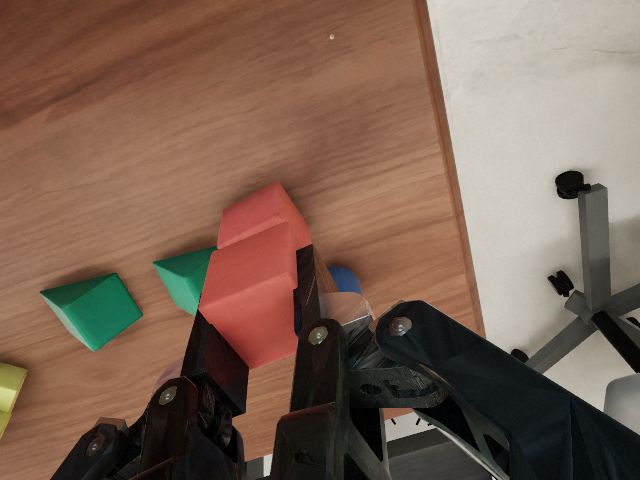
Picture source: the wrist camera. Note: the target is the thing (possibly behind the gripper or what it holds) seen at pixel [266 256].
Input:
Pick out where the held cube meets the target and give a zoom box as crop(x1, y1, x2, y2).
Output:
crop(140, 90, 400, 350)
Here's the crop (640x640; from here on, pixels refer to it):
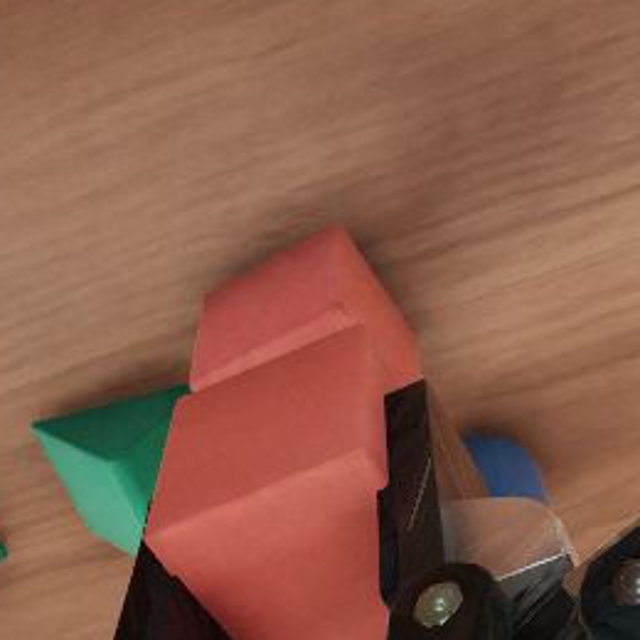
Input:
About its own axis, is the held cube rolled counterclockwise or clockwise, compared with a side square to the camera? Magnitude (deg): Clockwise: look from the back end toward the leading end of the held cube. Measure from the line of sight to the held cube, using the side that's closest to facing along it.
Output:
Counterclockwise, 27°
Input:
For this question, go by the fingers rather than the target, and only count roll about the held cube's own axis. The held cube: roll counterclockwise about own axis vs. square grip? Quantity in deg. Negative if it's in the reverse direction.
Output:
-2
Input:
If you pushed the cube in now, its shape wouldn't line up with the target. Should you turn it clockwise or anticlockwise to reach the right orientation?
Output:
Turn it anticlockwise.
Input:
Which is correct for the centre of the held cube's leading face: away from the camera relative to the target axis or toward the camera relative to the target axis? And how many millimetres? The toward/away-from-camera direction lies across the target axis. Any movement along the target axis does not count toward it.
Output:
Toward, 11.9 mm
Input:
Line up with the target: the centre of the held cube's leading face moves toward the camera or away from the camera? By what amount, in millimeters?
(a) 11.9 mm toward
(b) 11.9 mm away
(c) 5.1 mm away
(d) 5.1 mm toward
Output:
b
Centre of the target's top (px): (312, 410)
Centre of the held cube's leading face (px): (316, 437)
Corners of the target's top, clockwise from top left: (184, 385), (342, 302), (433, 433), (285, 505)
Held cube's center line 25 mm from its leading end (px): (315, 558)
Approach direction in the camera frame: [-0.10, -0.55, 0.83]
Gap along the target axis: 23.6 mm
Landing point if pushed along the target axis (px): (316, 348)
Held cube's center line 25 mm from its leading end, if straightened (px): (317, 560)
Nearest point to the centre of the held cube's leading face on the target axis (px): (312, 503)
